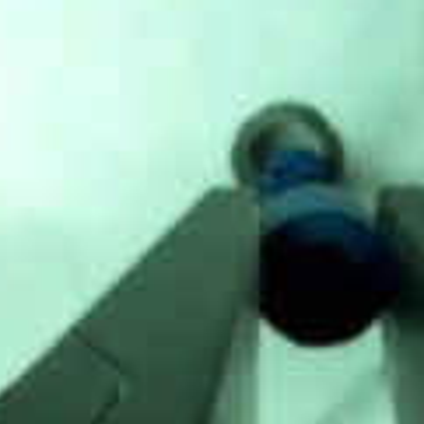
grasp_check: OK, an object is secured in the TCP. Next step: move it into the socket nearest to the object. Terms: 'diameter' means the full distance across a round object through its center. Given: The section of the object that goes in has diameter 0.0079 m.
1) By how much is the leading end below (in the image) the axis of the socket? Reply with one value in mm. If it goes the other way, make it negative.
+1.7

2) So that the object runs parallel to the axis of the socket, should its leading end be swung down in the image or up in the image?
down

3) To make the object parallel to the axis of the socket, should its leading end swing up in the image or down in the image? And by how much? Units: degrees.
down, 4 degrees

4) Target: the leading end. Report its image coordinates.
(297, 181)

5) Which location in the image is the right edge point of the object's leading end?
(333, 181)

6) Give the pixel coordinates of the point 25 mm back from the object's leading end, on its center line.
(318, 267)

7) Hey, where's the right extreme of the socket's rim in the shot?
(327, 160)

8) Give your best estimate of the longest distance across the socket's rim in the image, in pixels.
79 px

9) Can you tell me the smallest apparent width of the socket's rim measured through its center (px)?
78 px

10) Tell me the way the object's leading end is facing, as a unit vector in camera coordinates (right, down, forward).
[-0.02, -0.09, 1.00]

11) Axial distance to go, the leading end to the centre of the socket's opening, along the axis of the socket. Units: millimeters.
Hard to tell from nearly end-on: probably 0 to 13 mm. A side view would help.

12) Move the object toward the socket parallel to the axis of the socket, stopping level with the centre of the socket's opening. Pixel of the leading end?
(295, 175)
